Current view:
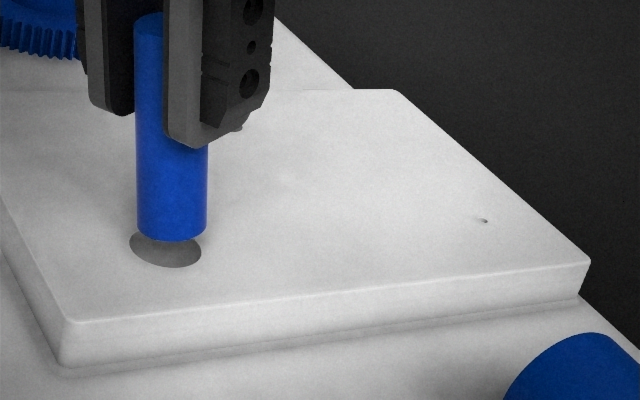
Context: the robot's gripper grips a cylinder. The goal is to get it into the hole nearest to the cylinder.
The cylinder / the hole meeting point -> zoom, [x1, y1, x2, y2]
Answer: [80, 140, 250, 310]
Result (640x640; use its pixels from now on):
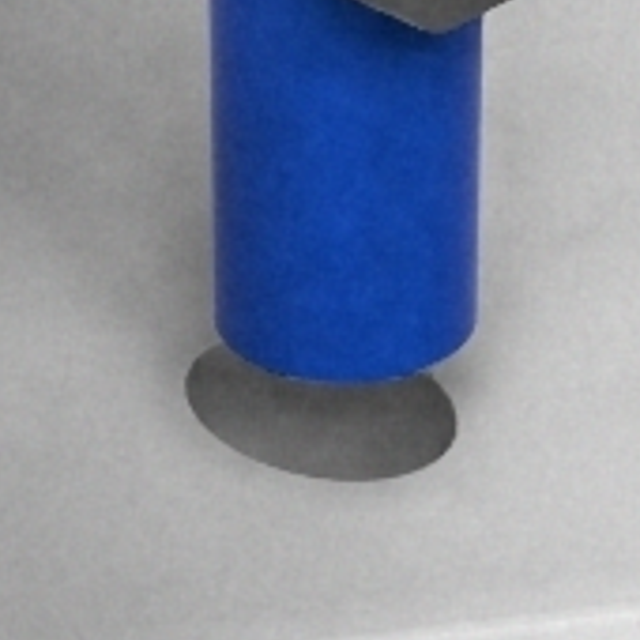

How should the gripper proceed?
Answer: Tilt the cylinder's top 10° right, pivoting on its leading end. Then guide it straight in.

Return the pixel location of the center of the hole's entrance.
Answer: (322, 401)

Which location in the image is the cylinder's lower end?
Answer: (345, 320)

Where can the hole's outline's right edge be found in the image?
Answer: (457, 428)

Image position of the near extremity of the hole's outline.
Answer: (307, 474)

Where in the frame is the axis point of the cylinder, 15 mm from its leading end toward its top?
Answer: (346, 105)

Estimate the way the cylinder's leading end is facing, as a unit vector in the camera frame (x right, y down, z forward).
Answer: [-0.07, 0.87, 0.50]

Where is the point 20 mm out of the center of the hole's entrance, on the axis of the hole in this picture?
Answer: (380, 124)

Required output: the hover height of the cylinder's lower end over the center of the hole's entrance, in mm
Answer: 6.4

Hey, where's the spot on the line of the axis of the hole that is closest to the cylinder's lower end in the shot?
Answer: (340, 315)

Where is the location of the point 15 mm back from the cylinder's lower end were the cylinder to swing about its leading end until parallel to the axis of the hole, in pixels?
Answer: (389, 109)

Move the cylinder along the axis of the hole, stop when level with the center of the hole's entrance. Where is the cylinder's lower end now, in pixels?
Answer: (328, 405)
